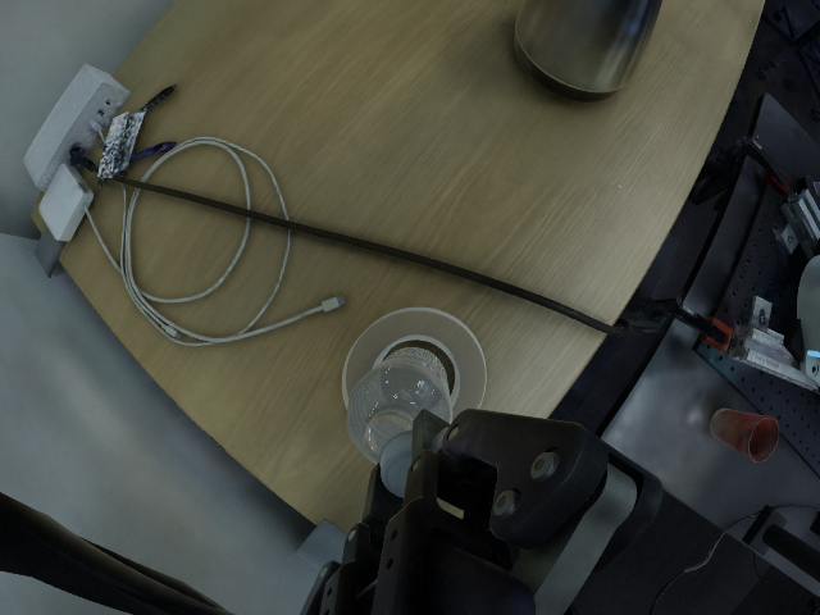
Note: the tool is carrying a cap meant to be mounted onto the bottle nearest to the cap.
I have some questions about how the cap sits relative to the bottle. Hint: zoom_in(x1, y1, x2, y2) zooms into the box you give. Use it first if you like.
zoom_in(320, 340, 500, 520)
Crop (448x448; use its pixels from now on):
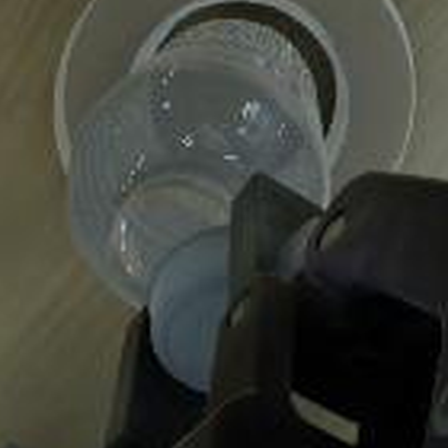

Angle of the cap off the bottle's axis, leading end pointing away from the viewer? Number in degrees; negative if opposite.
-14

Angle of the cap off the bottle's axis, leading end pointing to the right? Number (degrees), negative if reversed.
-9

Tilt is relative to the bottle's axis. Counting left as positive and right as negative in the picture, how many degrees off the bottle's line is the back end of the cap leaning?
-9°

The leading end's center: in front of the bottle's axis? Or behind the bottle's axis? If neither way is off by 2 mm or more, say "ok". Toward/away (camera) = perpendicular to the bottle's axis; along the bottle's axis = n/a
in front

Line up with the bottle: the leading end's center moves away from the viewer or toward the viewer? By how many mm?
4 mm away

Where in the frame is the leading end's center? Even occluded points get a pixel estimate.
(234, 294)

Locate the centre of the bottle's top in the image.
(173, 250)

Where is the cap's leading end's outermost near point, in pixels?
(259, 224)

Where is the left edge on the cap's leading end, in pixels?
(148, 279)

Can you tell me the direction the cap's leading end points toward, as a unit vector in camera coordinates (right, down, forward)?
[-0.03, -0.25, 0.97]

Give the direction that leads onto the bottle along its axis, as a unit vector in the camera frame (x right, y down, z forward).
[0.07, 0.02, 1.00]

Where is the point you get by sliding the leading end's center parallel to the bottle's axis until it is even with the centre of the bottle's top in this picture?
(242, 247)

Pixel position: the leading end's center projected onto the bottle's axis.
(154, 297)

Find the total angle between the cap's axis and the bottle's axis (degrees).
17
